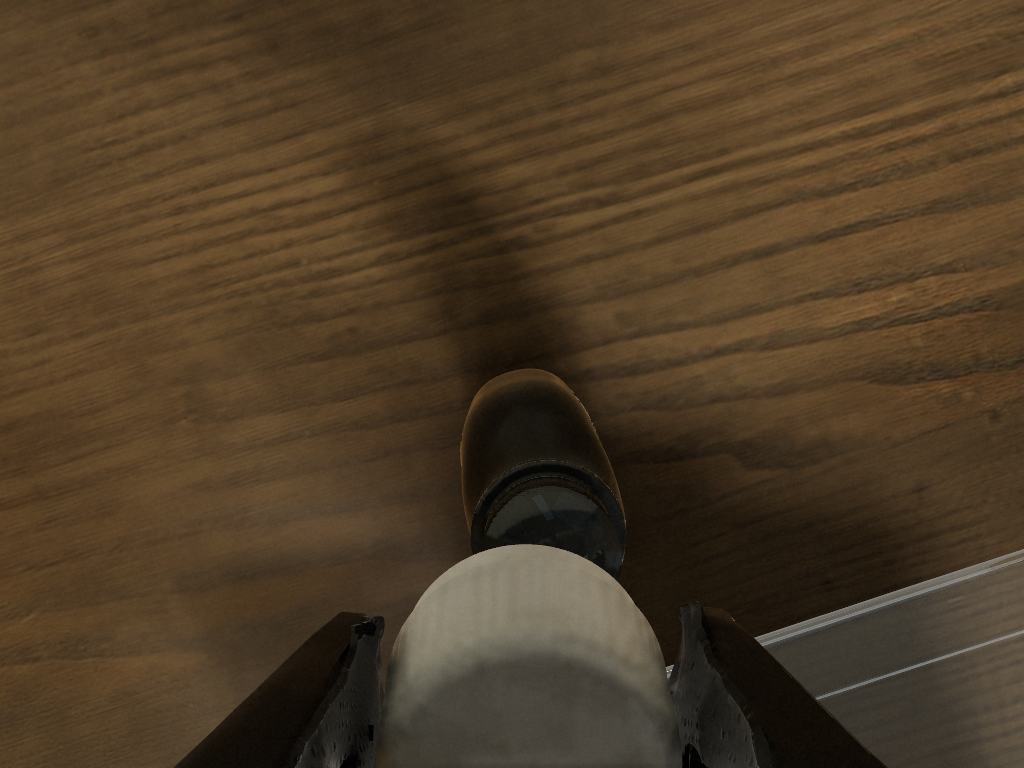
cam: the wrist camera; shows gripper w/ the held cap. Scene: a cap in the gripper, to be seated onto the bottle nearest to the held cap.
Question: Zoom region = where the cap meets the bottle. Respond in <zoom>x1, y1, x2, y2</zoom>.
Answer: <zoom>310, 318, 760, 768</zoom>
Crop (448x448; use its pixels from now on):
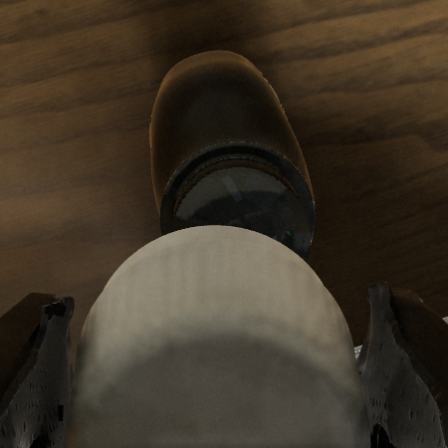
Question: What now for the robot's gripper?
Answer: Tilt the cap's rear end 8° toward the camera, pivoting on its leading end. Move the cap 5 mm right and 2 mm away from the camera. Then push it straight on.
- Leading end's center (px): (214,338)
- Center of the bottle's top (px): (240,240)
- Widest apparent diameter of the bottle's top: 141 px
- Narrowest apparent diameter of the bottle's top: 135 px
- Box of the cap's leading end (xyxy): [91, 223, 336, 446]
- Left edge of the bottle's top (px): (170,247)
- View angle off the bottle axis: 16°
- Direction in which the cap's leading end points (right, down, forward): [0.00, -0.22, 0.98]
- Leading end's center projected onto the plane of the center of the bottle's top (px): (210,231)
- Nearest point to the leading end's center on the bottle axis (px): (257,352)
